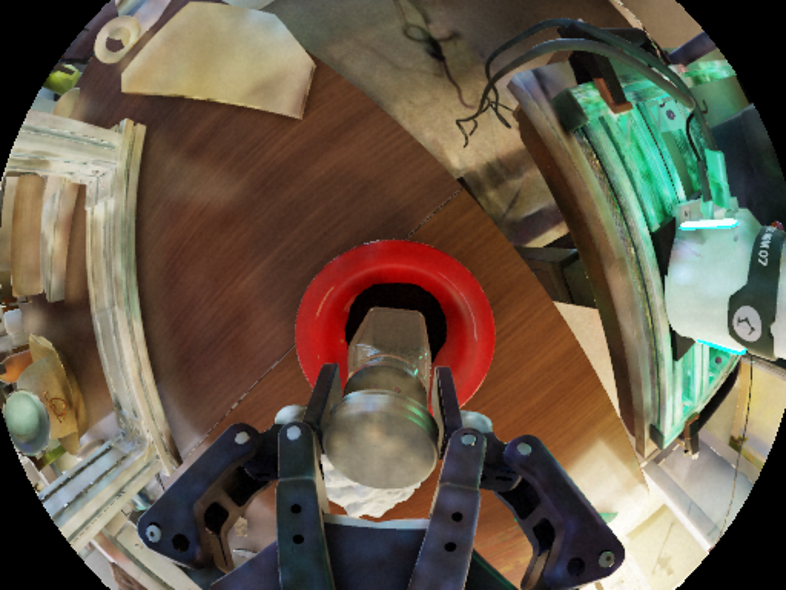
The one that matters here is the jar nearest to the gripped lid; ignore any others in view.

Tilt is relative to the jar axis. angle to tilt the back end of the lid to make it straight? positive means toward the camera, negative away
+6°
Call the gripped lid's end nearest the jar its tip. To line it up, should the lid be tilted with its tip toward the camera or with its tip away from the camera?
Tilt it 6° with its tip away from the camera.
